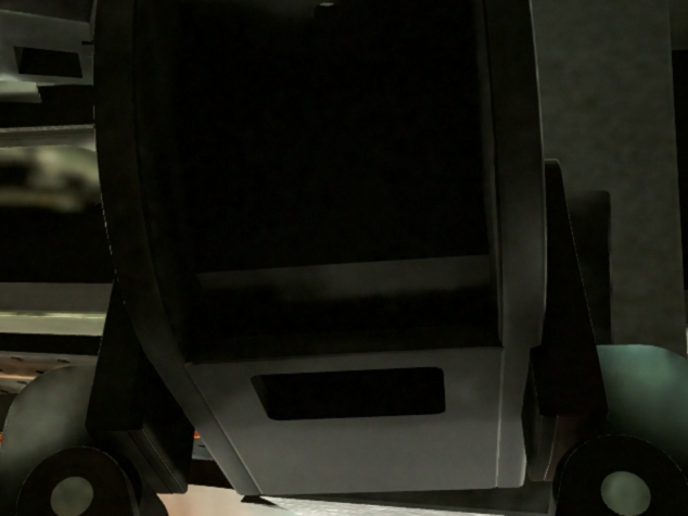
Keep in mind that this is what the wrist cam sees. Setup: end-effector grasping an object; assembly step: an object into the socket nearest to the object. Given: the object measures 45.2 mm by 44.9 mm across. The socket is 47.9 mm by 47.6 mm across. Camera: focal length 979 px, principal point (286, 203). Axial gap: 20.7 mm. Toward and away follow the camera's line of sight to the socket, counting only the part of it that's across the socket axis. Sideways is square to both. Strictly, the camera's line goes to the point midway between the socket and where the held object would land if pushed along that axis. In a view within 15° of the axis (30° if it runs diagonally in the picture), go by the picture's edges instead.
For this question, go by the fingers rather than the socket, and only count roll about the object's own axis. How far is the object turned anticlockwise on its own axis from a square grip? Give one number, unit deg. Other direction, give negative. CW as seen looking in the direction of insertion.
0.8
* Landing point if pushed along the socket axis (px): (395, 388)
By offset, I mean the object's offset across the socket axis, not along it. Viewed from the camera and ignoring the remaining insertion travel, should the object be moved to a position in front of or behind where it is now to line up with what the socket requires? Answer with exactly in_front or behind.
behind
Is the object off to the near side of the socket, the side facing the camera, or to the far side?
near
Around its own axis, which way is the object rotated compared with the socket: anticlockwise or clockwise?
Anticlockwise
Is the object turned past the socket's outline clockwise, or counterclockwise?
counterclockwise
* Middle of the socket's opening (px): (480, 308)
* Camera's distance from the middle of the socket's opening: 18.9 cm
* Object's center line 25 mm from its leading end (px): (359, 289)
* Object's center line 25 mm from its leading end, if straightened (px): (338, 314)
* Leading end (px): (373, 359)
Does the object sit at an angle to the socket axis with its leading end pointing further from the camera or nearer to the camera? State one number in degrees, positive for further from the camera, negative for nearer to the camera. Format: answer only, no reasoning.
-5.1
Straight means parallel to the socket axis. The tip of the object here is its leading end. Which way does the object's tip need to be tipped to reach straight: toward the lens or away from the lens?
Away from the lens, by 5.1°.
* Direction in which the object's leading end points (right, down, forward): [0.16, 0.54, 0.82]
